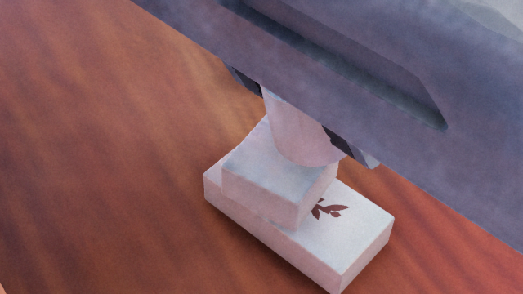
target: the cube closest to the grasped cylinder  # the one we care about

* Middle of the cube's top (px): [282, 155]
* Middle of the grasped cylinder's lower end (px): [316, 131]
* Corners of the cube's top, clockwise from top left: [267, 111], [343, 146], [298, 206], [219, 165]
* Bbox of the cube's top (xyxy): [219, 111, 343, 206]
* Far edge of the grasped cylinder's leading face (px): [318, 97]
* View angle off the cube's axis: 41°
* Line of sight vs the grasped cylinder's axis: 39°
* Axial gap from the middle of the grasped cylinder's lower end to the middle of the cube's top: 8.0 mm
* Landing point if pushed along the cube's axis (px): [314, 147]
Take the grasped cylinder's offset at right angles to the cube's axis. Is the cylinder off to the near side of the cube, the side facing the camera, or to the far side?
far
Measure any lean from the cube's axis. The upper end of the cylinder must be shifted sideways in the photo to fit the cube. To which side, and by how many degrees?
Right, 10°
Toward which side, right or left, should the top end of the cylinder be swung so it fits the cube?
right
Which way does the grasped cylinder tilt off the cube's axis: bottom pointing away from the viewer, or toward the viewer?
Away
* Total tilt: 11°
